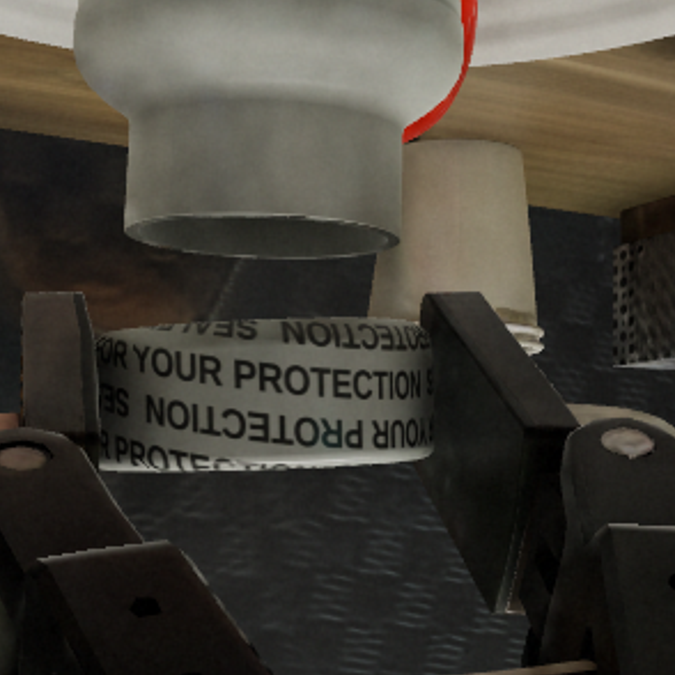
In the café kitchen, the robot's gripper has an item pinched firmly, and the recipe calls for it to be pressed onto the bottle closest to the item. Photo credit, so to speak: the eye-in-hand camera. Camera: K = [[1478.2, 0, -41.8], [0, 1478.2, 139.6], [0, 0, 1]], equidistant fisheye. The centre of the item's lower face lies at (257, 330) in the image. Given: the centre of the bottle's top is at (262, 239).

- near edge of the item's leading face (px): (258, 318)
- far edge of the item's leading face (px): (256, 340)
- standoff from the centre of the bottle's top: 11 mm
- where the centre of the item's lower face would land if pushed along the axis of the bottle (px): (261, 239)
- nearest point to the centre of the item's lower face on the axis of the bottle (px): (257, 330)
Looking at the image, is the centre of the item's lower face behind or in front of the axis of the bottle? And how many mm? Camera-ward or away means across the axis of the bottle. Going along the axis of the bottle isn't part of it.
0 mm
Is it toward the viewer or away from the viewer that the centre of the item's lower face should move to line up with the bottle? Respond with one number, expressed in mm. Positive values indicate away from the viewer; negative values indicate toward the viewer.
0
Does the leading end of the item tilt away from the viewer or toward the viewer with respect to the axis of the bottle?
toward
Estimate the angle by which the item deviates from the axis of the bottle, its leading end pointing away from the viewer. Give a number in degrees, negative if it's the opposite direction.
-1.8
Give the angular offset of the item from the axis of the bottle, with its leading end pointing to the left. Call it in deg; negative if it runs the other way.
4.8
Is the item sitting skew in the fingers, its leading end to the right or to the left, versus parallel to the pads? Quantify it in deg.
left, 0.9 deg
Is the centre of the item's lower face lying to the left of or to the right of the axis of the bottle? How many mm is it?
0 mm
